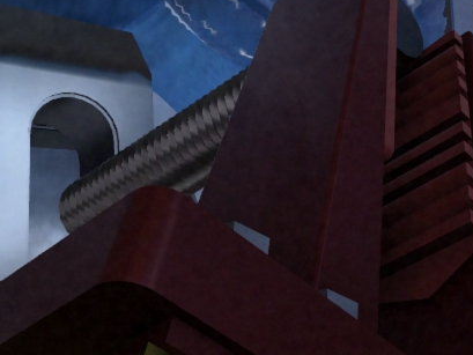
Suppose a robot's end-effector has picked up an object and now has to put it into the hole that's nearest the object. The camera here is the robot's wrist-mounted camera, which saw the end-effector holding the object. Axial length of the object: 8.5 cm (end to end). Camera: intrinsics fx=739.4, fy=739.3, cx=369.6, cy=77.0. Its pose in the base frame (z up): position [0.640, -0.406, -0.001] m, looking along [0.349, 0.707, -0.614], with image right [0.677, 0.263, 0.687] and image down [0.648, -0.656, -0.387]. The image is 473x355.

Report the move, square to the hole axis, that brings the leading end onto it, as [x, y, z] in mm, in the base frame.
[-3.5, 0.7, 0.0]
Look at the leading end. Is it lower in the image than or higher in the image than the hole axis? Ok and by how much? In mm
lower, 1.9 mm
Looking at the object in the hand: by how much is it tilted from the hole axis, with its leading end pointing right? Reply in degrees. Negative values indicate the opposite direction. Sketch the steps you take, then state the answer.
Leading end at (91, 212)
50 mm back along its center line: (249, 114)
If it were straight, that would be at (223, 132)
The difference has a component of 26.7 px right
At about 5.06 px/mm, that's 26.7 / 5.06 = 5.3 mm
Its tail end leans asin(5.3 / 50) = 6° that way, so its leading end points left
Answer: -6
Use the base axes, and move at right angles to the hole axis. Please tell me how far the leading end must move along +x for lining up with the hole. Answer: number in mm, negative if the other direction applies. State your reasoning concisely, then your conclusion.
Move right ≈ -3.0 mm, along [0.93, 0.36, 0.00]
Move toward the bottom of the picture ≈ -1.9 mm, along [0.36, -0.93, 0.00]
x: -3.0 × 0.93 + -1.9 × 0.36 = -3.5 mm
Answer: -3.5
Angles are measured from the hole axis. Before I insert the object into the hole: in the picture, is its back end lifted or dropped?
Lifted
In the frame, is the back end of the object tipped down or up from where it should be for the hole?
up
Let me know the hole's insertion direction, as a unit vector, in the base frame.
[0.00, 0.00, -1.00]
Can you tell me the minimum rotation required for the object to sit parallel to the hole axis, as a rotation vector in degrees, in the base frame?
[8, -3, 0]
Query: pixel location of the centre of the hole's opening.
(75, 202)
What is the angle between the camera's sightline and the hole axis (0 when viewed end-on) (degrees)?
29°
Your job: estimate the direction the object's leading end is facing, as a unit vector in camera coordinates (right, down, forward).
[-0.76, 0.44, 0.48]
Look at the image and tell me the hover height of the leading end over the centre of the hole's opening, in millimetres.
2.0 mm
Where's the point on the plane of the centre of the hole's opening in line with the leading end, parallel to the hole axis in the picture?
(86, 215)
